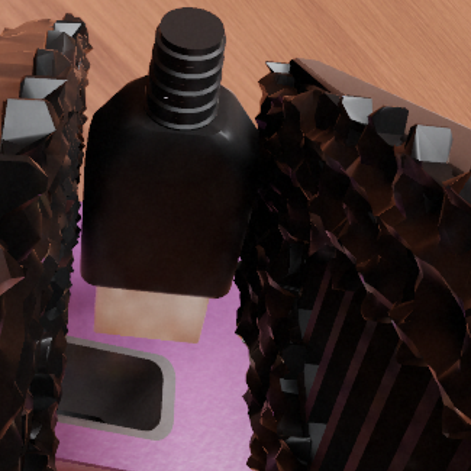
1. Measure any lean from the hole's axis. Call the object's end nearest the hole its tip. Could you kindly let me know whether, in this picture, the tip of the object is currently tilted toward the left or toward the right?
The tip is tilted toward the right.
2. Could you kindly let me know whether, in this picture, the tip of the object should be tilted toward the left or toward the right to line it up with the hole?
The tip should be tilted toward the left.
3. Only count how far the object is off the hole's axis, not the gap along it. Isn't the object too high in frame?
Yes
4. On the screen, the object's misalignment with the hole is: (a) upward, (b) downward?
(a) upward
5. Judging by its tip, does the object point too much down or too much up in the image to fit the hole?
down
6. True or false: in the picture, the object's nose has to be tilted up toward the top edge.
True
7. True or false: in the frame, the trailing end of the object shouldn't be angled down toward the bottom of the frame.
False
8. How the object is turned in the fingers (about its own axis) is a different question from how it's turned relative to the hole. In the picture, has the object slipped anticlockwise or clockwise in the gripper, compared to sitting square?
clockwise
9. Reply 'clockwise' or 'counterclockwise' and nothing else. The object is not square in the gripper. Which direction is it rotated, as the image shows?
clockwise
